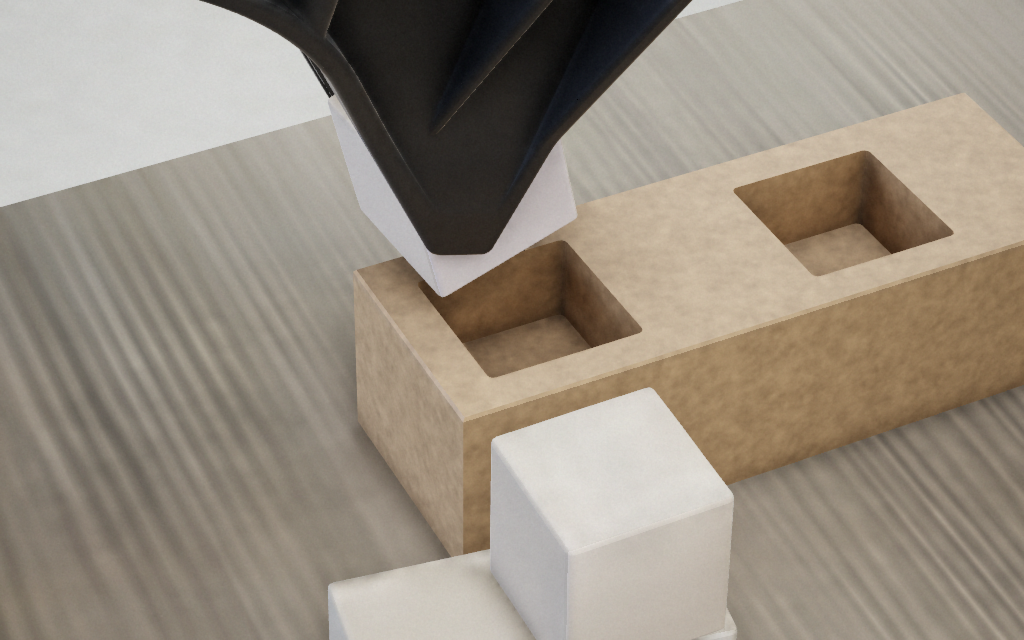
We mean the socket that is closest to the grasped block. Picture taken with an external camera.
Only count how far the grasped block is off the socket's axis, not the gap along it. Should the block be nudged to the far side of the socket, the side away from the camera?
No
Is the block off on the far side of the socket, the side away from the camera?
Yes
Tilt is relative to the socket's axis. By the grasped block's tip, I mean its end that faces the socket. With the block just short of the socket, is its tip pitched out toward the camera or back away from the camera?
Back away from the camera
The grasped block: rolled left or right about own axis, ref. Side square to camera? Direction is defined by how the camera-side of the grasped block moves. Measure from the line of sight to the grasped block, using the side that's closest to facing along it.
right
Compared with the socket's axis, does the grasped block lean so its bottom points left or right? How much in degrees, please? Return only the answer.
right, 10.4°
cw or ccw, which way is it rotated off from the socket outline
ccw
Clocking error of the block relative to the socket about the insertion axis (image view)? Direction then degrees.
CCW 5.1 deg
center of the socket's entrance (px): (529, 306)
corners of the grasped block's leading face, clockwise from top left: (358, 207), (493, 127), (580, 217), (440, 301)
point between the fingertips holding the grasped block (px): (421, 200)
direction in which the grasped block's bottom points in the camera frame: [0.17, 0.63, 0.76]
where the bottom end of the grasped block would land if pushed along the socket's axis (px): (468, 249)
